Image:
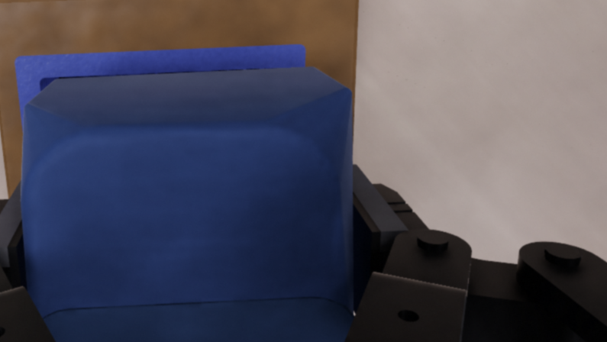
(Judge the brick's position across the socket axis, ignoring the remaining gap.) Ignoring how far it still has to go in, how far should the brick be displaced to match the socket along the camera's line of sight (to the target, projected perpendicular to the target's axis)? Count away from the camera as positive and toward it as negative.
+4 mm
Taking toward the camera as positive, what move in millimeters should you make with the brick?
-4 mm
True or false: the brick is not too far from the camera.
True
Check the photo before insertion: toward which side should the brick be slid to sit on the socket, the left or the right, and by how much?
The left, 6 mm
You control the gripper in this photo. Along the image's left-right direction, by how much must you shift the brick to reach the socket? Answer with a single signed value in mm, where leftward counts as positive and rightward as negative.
+6 mm
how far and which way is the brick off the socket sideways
6 mm right
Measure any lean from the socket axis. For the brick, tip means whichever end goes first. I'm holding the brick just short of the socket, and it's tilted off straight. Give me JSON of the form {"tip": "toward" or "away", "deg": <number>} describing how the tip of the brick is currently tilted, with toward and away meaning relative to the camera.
{"tip": "away", "deg": 4}
